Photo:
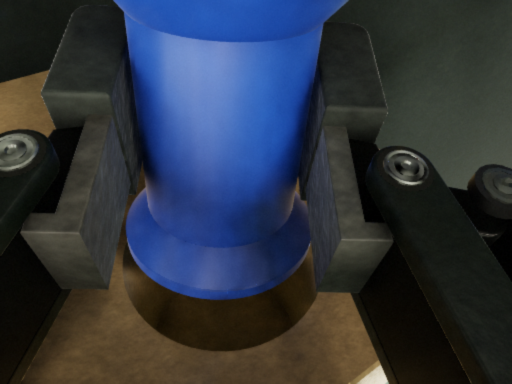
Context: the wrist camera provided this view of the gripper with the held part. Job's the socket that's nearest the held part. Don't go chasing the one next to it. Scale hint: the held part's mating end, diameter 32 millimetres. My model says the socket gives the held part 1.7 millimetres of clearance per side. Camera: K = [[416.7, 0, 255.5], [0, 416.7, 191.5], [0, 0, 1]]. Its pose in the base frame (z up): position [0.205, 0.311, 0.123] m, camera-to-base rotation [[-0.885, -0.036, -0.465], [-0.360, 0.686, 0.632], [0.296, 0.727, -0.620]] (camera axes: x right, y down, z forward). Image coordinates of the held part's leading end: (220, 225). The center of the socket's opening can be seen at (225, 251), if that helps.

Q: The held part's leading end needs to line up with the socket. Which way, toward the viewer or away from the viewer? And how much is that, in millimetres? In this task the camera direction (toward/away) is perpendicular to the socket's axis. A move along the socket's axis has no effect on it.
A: 3.4 mm toward

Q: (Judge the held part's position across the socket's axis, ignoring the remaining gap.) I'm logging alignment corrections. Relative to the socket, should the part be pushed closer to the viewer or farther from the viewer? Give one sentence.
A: It should be pushed closer to the viewer.

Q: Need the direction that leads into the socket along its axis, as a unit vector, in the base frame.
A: [-0.32, 0.95, 0.00]

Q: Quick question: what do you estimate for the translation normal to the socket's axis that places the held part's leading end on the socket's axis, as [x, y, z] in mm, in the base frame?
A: [0.1, 0.0, 3.5]

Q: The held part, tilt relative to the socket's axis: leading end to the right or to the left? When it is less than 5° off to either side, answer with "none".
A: none

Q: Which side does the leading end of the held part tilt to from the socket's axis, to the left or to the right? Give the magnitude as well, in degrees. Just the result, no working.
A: 1° left

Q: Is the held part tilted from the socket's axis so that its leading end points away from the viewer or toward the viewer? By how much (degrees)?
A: 9° toward

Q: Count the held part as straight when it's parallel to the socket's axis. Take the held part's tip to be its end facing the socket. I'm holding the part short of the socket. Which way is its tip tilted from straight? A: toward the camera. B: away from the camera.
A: A

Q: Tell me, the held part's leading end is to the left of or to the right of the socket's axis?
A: left

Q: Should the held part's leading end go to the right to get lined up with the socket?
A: yes
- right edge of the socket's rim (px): (322, 250)
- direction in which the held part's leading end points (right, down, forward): [-0.07, 0.77, 0.63]
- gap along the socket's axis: 3.2 mm
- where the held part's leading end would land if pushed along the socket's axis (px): (221, 236)
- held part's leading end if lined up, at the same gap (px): (225, 241)
